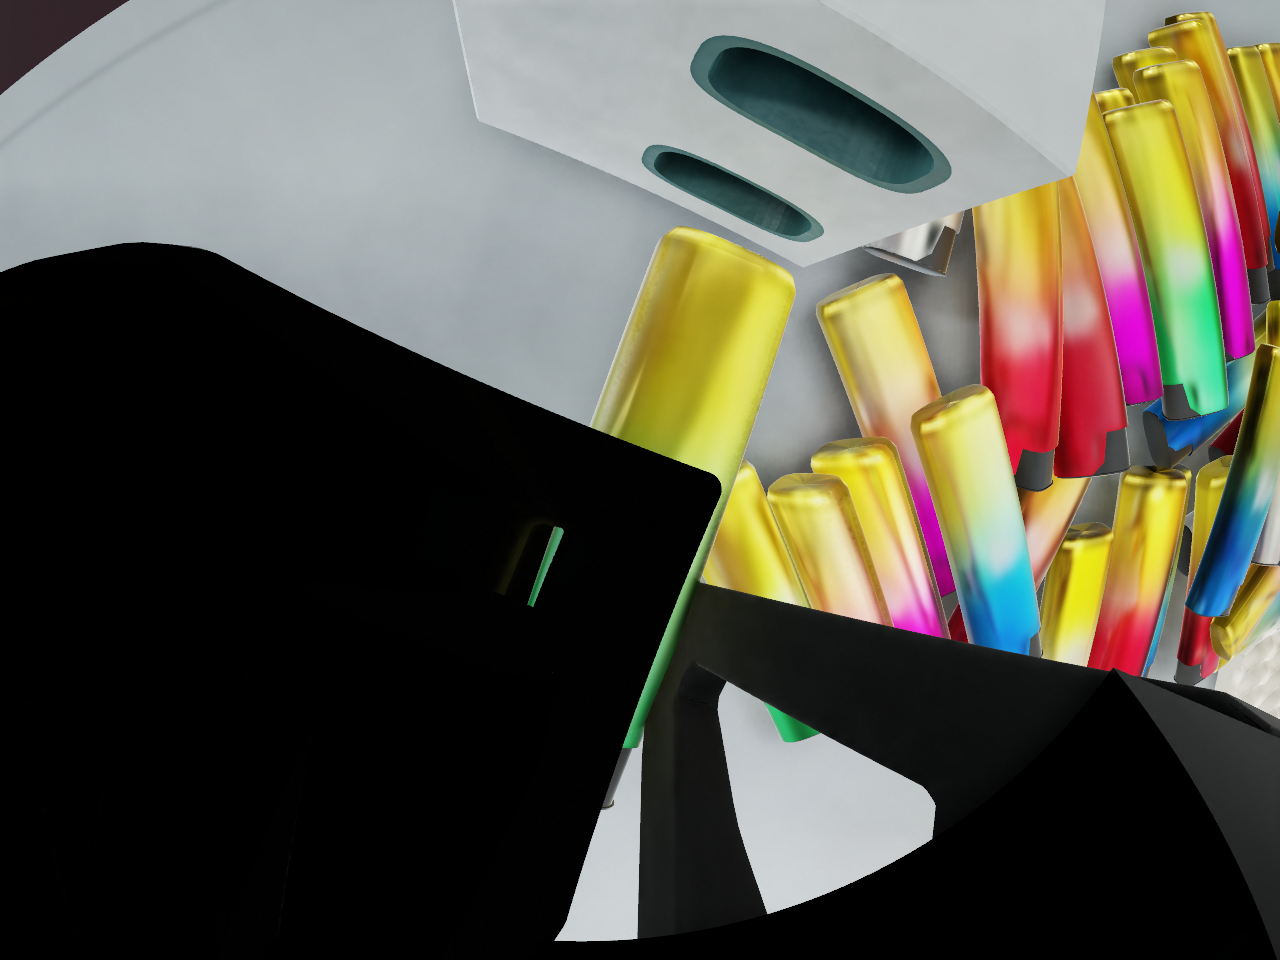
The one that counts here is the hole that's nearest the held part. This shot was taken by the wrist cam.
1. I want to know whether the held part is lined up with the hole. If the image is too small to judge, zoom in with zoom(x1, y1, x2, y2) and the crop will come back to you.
zoom(560, 100, 970, 510)
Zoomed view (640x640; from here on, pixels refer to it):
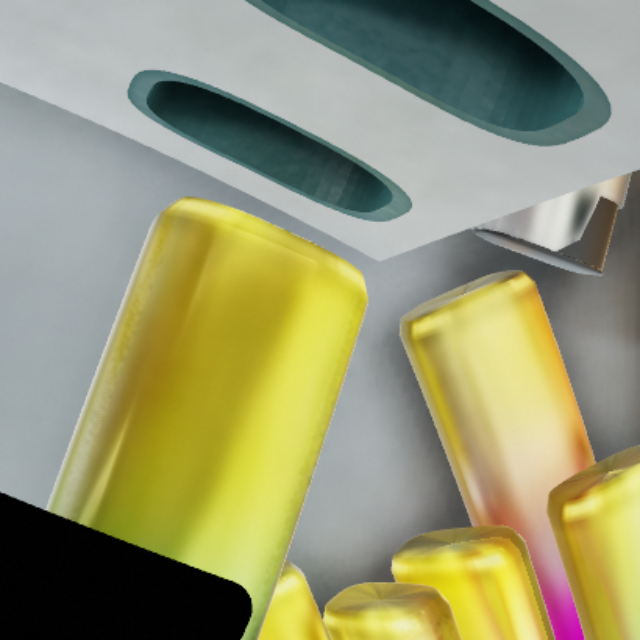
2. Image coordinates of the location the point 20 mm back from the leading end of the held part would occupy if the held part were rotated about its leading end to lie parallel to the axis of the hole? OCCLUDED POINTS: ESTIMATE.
(183,436)
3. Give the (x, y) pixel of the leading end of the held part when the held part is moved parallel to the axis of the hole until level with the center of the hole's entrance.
(299,167)
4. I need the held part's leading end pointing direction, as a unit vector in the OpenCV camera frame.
[0.33, -0.94, 0.04]
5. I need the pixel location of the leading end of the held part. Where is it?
(268,240)
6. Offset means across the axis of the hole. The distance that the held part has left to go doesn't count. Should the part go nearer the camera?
Yes
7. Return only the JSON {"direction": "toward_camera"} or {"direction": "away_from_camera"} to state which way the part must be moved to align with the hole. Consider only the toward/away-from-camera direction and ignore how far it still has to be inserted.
{"direction": "toward_camera"}
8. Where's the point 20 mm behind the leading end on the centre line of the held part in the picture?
(199,438)
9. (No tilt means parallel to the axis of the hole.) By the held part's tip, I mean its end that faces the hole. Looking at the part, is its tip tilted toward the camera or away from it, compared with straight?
away
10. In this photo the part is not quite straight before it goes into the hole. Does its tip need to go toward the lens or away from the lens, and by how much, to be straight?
Toward the lens, 7°
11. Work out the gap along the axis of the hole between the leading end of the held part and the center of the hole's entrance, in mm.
8
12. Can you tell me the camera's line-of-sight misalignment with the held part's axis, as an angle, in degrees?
67
